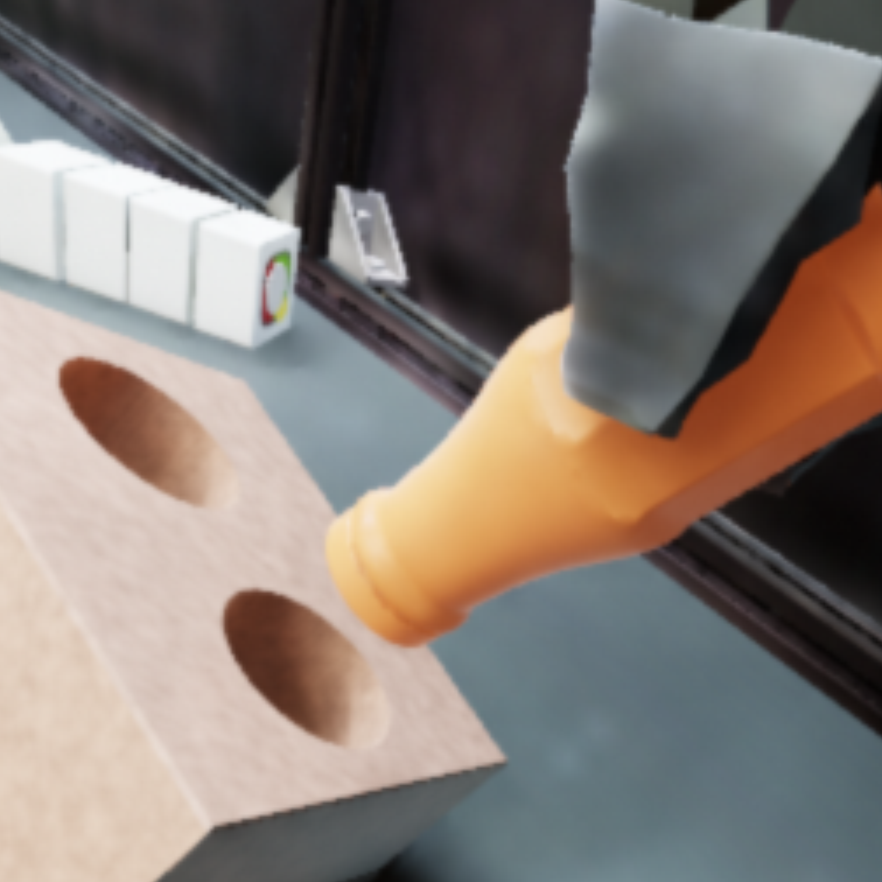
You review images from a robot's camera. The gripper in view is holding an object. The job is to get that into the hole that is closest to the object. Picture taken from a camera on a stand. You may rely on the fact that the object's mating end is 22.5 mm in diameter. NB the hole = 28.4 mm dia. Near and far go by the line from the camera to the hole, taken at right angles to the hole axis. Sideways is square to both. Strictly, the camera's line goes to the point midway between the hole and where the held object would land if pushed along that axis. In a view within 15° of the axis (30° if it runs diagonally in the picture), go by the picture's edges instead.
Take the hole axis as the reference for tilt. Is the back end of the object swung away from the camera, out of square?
No

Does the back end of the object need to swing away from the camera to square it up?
Yes

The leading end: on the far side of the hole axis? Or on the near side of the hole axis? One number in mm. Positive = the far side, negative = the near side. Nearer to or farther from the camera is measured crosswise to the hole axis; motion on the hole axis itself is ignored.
-0.7

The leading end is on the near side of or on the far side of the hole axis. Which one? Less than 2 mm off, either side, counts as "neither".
neither

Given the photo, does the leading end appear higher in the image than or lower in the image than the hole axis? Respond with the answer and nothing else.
Higher

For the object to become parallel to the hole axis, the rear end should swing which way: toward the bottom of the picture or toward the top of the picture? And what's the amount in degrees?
Up, 9°
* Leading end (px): [381, 583]
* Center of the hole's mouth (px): [311, 667]
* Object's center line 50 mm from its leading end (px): [693, 379]
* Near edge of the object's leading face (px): [347, 611]
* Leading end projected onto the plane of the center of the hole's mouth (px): [300, 660]
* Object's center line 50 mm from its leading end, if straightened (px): [661, 316]
